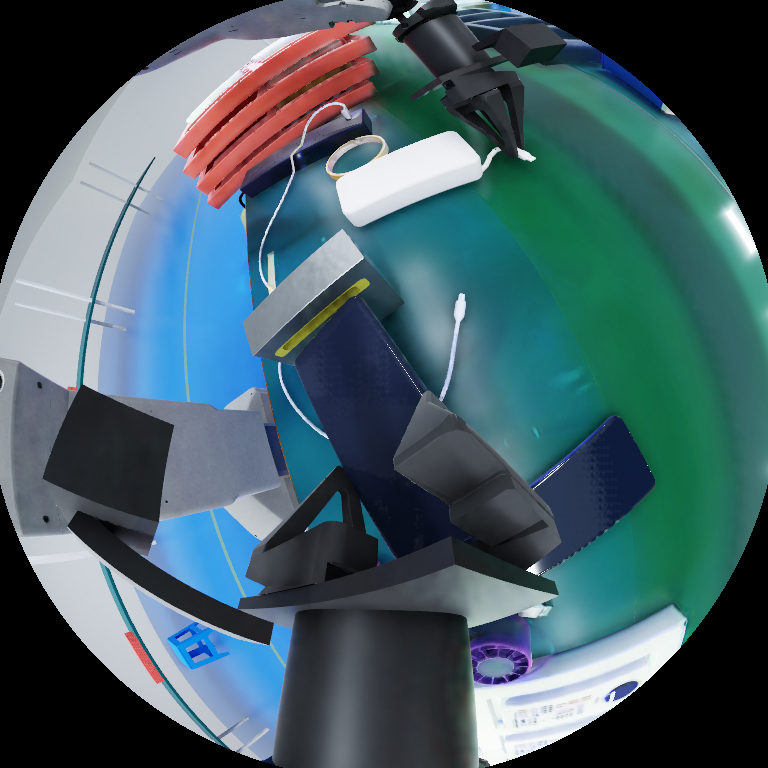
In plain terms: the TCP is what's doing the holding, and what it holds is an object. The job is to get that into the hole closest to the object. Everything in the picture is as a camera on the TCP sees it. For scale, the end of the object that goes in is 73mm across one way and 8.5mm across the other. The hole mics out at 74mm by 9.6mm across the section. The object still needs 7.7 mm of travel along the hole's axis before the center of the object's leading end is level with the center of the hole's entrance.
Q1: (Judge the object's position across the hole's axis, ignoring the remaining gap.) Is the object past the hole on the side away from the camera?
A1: Yes

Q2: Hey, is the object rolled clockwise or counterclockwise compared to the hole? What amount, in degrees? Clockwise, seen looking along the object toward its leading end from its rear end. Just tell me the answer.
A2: counterclockwise, 7°

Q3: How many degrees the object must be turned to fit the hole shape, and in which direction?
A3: 7° clockwise

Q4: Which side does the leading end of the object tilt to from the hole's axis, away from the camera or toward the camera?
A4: away
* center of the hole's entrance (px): [318, 319]
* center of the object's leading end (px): [323, 329]
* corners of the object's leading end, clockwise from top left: [351, 293], [358, 297], [301, 360], [293, 359]
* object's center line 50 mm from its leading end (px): [354, 383]
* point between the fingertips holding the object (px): [385, 440]
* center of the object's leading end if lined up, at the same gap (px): [322, 327]
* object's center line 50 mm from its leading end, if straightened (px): [353, 387]
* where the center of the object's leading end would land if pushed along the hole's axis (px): [319, 321]
